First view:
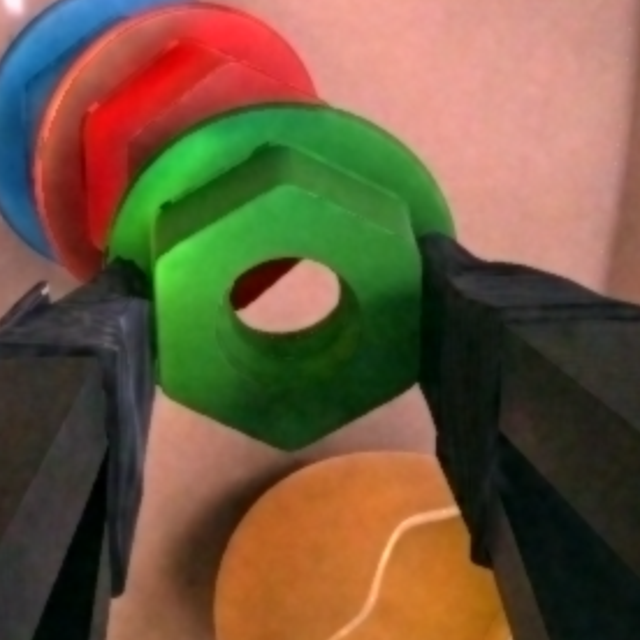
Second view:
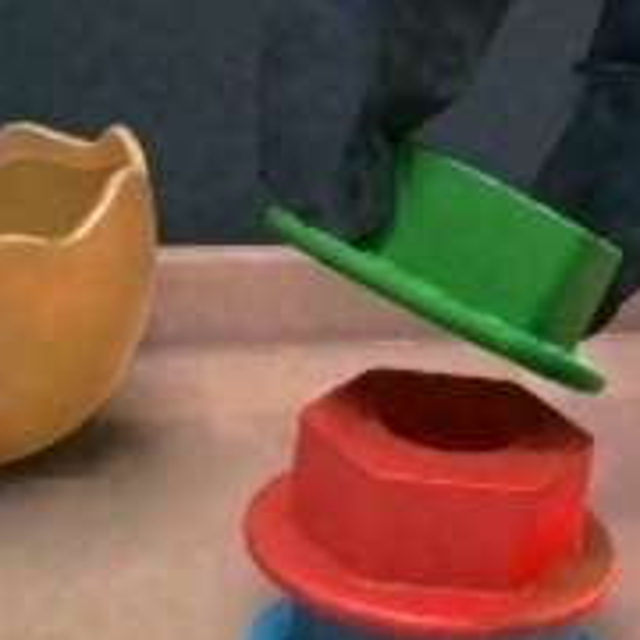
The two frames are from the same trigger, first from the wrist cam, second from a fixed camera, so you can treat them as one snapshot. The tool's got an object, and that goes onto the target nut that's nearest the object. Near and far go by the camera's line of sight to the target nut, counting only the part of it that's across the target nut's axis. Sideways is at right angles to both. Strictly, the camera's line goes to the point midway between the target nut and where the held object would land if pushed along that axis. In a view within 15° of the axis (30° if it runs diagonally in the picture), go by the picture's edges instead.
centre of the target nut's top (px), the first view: (237, 190)
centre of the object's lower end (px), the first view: (279, 265)
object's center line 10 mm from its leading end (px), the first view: (286, 309)
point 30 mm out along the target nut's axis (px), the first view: (403, 282)
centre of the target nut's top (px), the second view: (450, 420)
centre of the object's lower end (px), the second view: (431, 312)
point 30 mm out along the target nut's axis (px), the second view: (498, 104)
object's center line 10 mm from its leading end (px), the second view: (482, 215)
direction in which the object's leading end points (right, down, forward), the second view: [-0.46, 0.88, -0.04]
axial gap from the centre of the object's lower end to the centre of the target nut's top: 8.4 mm
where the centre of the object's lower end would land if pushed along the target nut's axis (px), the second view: (418, 396)
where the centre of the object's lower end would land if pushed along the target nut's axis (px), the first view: (239, 240)
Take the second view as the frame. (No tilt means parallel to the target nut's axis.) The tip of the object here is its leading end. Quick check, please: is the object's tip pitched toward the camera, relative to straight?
Yes
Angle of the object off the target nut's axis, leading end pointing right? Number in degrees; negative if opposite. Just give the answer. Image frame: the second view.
-19.4
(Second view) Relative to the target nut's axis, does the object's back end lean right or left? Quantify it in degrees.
right, 19.4°
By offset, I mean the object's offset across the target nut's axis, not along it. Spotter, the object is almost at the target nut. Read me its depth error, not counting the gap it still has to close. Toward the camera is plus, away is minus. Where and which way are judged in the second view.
-4.4 mm
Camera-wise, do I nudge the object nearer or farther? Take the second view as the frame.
nearer
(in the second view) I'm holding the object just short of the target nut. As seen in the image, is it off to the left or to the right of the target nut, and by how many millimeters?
To the left, 3.2 mm
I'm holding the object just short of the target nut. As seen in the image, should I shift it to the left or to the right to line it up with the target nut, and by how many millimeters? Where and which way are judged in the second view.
To the right, 3.2 mm
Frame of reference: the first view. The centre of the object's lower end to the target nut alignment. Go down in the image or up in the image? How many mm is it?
up, 4.3 mm
